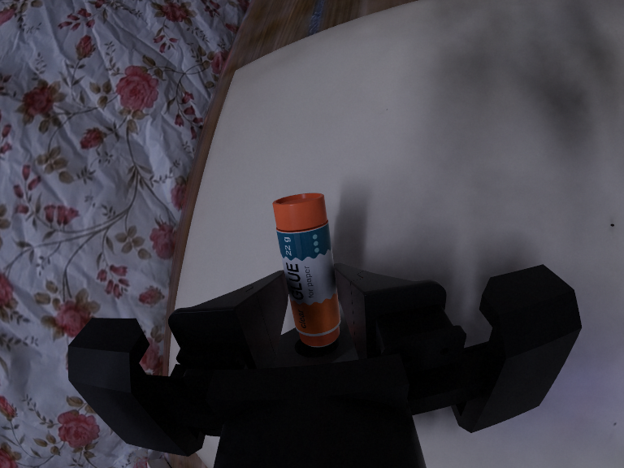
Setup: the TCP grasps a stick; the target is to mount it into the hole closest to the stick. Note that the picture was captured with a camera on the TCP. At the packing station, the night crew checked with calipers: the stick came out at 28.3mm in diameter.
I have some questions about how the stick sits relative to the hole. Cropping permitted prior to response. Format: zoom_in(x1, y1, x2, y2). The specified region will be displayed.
zoom_in(230, 170, 490, 430)
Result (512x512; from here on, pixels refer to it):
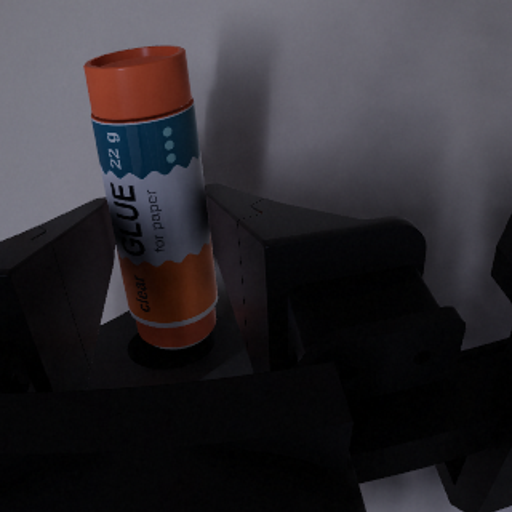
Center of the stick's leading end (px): (177, 328)

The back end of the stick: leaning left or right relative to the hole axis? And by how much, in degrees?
0 degrees
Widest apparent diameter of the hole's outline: 89 px
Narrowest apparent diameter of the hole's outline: 47 px
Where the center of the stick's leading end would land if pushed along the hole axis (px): (180, 343)
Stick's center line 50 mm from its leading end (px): (155, 190)
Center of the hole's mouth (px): (171, 343)
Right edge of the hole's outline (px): (214, 335)
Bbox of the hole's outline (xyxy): [127, 320, 215, 369]
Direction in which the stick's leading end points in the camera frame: [0.14, 0.95, 0.30]

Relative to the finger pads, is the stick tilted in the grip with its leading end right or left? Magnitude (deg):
0 degrees

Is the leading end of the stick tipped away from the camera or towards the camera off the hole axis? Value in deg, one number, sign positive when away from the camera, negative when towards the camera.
6

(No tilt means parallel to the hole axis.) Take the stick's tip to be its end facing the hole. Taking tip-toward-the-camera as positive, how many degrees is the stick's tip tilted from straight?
-6 degrees
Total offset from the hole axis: 3 mm
